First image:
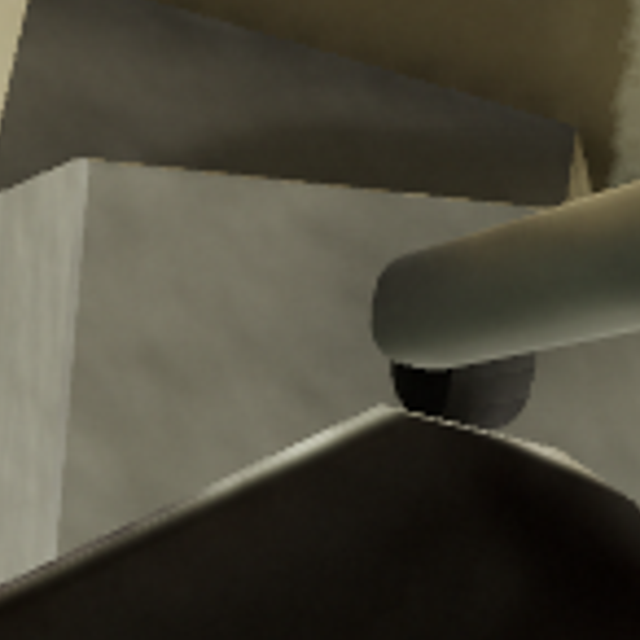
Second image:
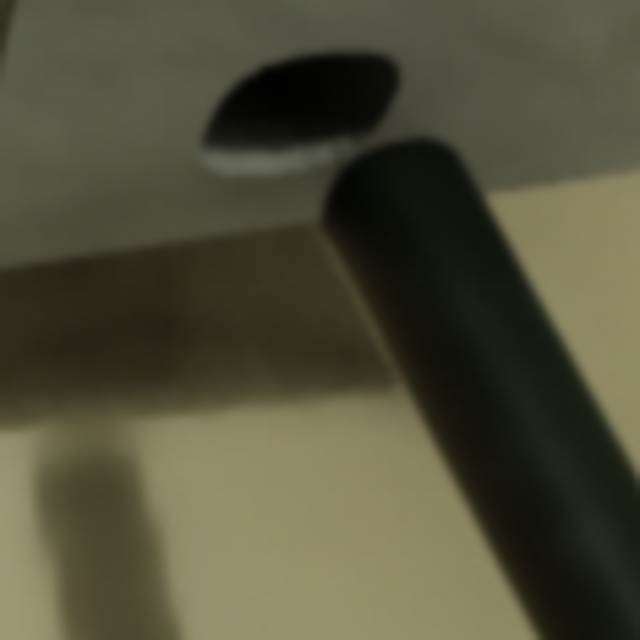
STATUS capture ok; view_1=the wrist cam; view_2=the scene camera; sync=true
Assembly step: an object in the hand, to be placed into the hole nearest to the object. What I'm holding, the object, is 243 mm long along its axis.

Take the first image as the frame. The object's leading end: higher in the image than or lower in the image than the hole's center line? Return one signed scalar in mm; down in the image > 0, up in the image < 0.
-3.3

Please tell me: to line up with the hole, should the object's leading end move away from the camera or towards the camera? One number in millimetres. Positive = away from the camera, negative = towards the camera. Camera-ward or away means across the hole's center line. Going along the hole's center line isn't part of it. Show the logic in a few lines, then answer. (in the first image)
The first image: leading end at [422, 312], hole at [464, 354]
The second image: leading end at [378, 172], hole at [300, 115]
Let g be the gap along the axis, d the offset away from the first image's camera, and s the offset downward in the first image
s ≈ -3.3 mm
In the first image it looks -2.3 mm out along the axis: 0.33 g + 0.94 d + 0.02 s = -2.3
In the second image it looks 4.3 mm out along the axis: 0.86 g - 0.09 d - 0.51 s = 4.3
Solving: g = 2.7 mm, d = -3.3 mm
So: 3.3

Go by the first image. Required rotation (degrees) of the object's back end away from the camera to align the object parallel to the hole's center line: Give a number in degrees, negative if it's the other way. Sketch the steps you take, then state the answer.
If it were straight, the object would be seen about 19° from end-on
It's seen about 13° from end-on
Its back end leans 19 - 13 = 6° towards the camera, so its leading end points away from the camera
So: 6
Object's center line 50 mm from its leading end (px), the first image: [616, 262]
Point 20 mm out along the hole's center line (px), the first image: [566, 336]
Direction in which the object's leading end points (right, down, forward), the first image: [-0.23, 0.16, 0.96]
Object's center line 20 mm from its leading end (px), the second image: [551, 489]
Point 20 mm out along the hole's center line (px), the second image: [431, 446]
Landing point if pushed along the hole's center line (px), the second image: [361, 131]
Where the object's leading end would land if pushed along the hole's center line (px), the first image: [410, 315]

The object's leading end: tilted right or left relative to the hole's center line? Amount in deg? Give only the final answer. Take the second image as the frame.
Left, 6°
